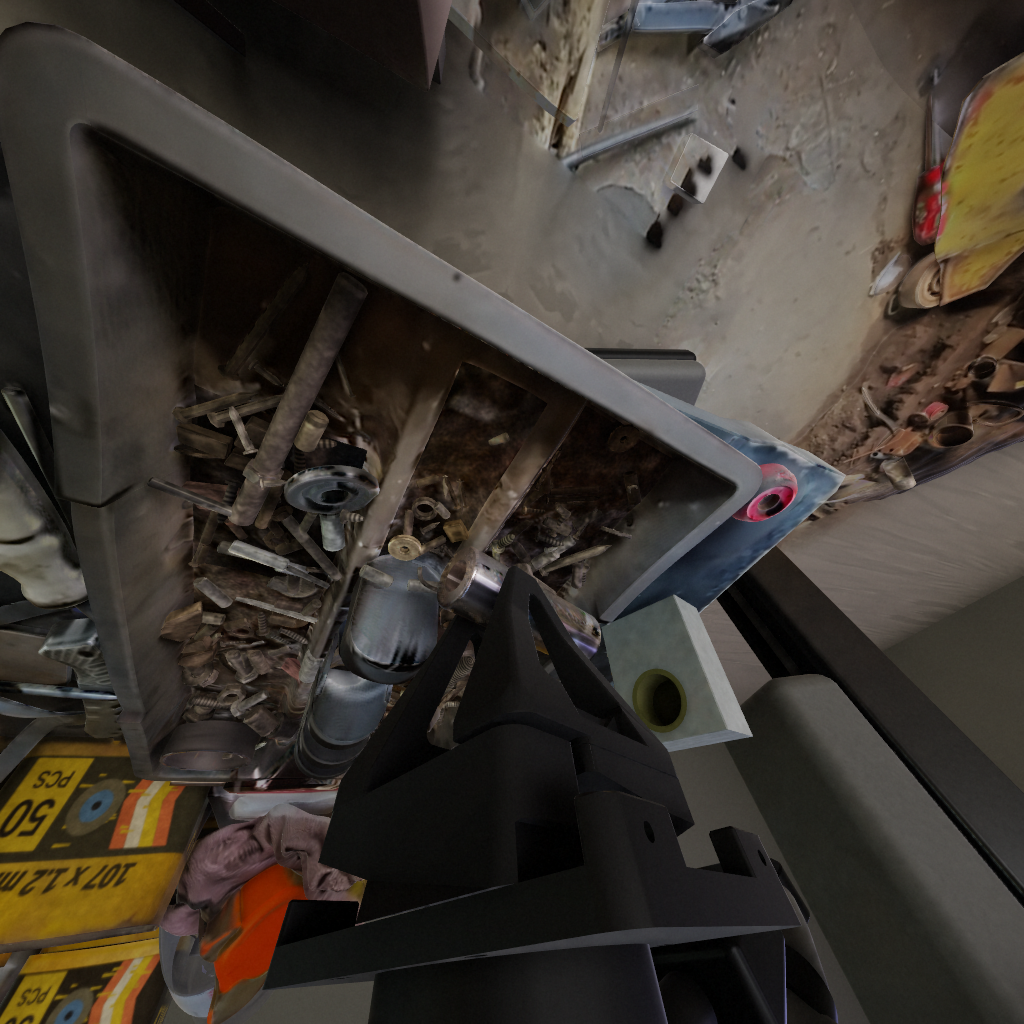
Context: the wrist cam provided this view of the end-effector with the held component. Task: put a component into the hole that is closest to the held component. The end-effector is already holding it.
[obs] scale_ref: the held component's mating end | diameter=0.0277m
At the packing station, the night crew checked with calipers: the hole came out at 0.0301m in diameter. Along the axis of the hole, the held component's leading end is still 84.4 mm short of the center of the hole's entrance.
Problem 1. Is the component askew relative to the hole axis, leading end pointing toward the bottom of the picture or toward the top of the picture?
down
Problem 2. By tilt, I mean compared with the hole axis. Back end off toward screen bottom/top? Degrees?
Toward screen top, 3.2°
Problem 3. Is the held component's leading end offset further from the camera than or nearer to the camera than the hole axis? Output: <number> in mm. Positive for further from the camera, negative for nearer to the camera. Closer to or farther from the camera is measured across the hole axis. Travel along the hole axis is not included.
-1.9
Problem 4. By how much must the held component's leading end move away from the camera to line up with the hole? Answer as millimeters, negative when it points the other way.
1.9
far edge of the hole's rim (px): x=637, y=691
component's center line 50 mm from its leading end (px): x=511, y=605
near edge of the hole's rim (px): x=681, y=708
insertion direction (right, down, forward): [0.75, 0.44, 0.49]
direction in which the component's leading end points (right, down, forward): [0.73, 0.49, 0.48]
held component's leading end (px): x=580, y=639
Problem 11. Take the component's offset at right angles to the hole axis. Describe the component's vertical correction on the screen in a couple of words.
Move it down
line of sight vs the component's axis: 41.8°
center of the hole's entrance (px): x=657, y=699
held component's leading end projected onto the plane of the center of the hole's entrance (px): x=665, y=672
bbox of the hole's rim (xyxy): [636, 674, 681, 726]
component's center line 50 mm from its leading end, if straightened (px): x=508, y=611
